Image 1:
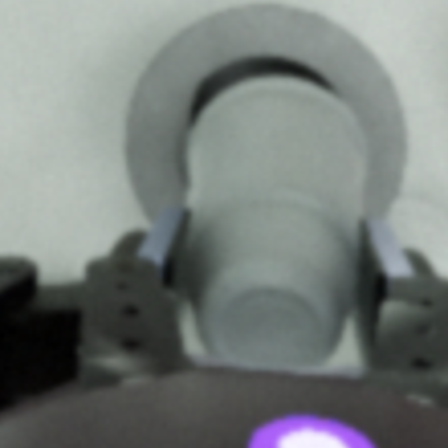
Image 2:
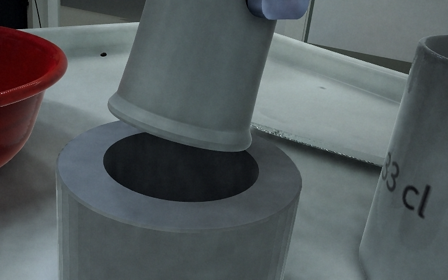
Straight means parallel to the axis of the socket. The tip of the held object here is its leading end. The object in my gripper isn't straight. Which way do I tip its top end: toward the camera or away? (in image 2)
Toward the camera.
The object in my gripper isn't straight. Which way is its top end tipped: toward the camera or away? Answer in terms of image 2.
Away from the camera.
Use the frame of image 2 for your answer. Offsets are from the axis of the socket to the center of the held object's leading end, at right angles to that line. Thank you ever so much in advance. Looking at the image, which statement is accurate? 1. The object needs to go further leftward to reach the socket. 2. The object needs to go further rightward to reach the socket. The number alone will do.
2
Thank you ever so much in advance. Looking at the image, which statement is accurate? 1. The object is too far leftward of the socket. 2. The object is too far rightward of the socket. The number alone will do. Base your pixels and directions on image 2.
1
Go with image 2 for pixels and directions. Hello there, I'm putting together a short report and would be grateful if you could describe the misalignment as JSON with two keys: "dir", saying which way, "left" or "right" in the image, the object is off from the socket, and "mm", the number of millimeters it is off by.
{"dir": "left", "mm": 1.9}
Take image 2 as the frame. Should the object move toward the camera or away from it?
toward
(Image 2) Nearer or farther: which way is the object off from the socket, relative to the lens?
Farther
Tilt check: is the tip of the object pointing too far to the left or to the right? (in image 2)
left
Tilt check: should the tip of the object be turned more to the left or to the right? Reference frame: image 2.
right
